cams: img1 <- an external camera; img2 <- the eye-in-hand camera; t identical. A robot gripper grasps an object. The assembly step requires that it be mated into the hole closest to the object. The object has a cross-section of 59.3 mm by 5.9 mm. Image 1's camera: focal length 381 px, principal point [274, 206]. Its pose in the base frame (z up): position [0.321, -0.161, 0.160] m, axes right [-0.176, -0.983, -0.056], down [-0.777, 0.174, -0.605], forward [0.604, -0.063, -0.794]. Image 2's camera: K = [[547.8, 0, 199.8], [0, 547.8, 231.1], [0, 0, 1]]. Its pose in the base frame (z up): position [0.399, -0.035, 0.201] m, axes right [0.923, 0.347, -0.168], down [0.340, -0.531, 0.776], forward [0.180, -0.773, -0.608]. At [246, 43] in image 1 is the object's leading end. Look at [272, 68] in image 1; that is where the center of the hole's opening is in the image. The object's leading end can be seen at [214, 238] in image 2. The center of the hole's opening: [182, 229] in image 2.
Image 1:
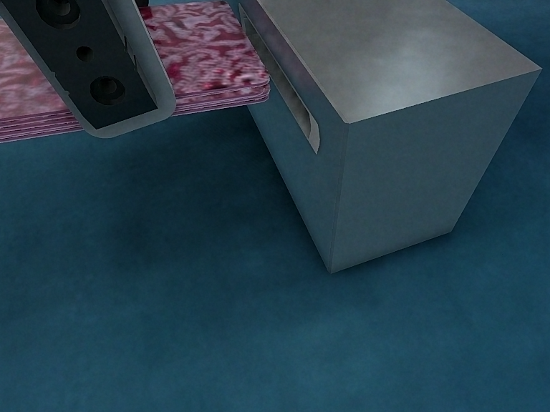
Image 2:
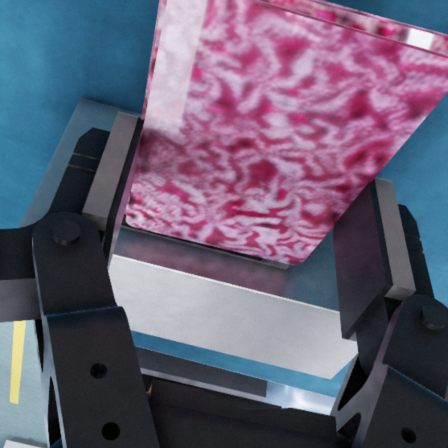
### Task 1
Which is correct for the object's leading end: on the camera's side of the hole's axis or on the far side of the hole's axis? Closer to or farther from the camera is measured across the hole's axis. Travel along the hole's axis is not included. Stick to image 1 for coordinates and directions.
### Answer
far side

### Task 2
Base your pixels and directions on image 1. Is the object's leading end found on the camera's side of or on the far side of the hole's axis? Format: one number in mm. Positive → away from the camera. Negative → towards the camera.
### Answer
6.9

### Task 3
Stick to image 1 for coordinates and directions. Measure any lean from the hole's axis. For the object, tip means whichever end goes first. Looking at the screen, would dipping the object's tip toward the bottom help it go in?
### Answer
No

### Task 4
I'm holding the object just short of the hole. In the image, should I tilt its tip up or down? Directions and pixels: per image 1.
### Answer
Up

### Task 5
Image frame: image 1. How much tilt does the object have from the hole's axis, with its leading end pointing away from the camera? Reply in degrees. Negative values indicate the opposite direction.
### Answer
2

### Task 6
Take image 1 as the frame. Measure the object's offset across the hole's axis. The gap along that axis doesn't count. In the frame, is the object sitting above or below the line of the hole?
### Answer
Above

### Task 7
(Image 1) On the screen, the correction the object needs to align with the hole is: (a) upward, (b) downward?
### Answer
(b) downward

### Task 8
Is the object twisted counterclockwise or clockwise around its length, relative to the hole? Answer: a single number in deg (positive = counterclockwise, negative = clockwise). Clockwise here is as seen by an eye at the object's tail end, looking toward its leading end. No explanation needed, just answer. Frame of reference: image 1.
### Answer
2

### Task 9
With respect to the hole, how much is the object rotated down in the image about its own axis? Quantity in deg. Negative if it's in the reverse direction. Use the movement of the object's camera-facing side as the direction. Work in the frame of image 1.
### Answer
-2

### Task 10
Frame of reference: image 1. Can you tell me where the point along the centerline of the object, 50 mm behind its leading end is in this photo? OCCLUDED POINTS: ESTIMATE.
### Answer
[78, 63]

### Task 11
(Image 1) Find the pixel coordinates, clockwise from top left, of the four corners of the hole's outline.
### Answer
[243, 10], [311, 116], [310, 142], [245, 34]

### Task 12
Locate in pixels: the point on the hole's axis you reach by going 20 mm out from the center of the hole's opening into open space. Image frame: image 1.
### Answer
[210, 83]

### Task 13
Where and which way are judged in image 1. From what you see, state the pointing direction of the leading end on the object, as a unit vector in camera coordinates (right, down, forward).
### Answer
[0.95, -0.21, 0.23]

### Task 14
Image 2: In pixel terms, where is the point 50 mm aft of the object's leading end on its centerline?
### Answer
[261, 139]

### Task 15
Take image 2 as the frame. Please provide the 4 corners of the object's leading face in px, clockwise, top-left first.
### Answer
[131, 211], [298, 250], [297, 266], [127, 226]

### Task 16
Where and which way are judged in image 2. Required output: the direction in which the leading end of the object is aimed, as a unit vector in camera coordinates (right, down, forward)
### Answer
[-0.20, 0.49, 0.85]

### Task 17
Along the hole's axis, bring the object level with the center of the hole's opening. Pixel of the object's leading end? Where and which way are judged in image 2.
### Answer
[211, 247]

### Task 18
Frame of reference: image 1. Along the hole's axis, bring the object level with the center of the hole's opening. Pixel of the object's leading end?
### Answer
[261, 39]

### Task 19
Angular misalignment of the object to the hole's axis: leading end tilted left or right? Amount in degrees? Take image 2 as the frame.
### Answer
left, 2 deg
